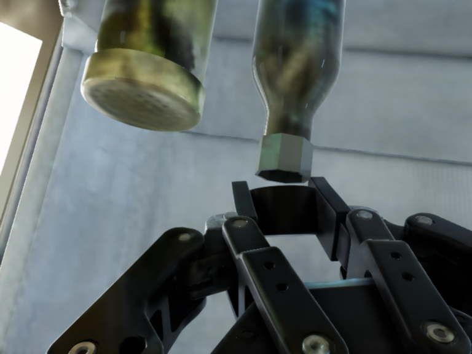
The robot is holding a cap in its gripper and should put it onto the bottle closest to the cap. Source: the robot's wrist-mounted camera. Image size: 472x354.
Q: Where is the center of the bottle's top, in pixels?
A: (281, 177)

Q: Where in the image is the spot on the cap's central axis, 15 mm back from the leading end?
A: (282, 224)

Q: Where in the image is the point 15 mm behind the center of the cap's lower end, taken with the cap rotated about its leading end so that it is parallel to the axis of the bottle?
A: (277, 224)

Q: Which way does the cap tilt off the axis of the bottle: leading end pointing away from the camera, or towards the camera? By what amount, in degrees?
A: 4.2 degrees towards

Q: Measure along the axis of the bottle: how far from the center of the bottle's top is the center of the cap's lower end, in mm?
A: 7.1 mm

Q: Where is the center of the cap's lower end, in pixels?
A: (280, 190)

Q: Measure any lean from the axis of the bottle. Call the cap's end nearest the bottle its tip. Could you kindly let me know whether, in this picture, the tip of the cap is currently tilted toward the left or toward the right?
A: The tip is tilted toward the left.

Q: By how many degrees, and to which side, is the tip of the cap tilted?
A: 9.4° to the left

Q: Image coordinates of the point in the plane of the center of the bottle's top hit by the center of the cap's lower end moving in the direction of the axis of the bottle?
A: (282, 175)

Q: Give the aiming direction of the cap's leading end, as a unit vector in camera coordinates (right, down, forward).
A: [-0.04, -0.98, 0.18]
